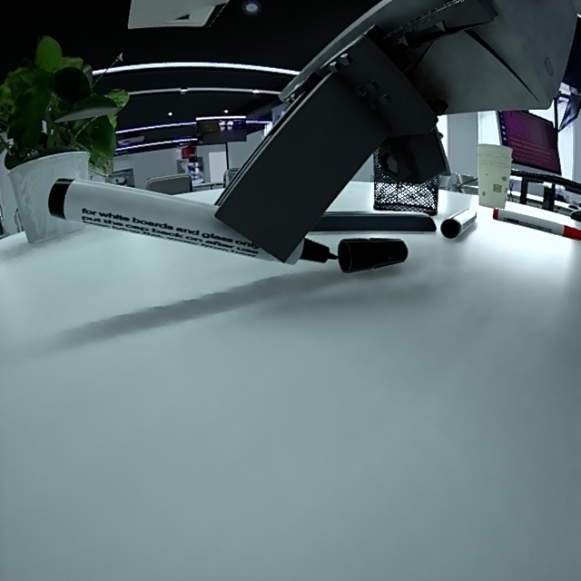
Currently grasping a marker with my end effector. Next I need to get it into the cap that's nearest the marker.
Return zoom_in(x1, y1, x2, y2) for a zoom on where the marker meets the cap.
zoom_in(260, 220, 360, 320)
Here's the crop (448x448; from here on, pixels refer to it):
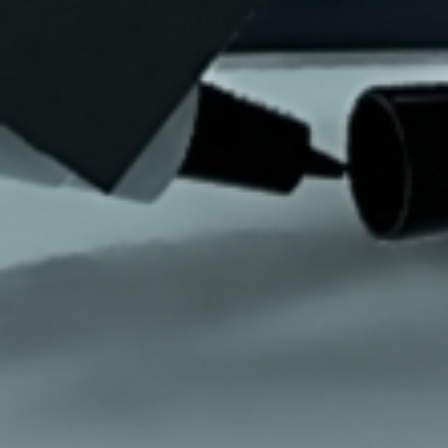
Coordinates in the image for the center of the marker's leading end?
(342, 170)
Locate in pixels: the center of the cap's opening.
(376, 165)
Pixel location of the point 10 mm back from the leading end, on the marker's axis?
(255, 146)
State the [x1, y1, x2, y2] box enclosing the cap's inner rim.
[349, 99, 405, 232]
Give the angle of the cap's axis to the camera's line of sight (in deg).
66
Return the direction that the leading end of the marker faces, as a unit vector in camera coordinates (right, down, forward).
[0.91, 0.17, 0.38]
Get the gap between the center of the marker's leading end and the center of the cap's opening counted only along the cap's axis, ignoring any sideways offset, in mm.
4
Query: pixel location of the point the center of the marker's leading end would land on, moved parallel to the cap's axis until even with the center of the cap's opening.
(377, 166)
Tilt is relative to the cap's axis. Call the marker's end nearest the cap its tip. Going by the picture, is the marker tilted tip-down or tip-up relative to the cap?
tip-down
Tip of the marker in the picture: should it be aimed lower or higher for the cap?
higher
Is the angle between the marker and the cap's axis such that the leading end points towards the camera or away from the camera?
away
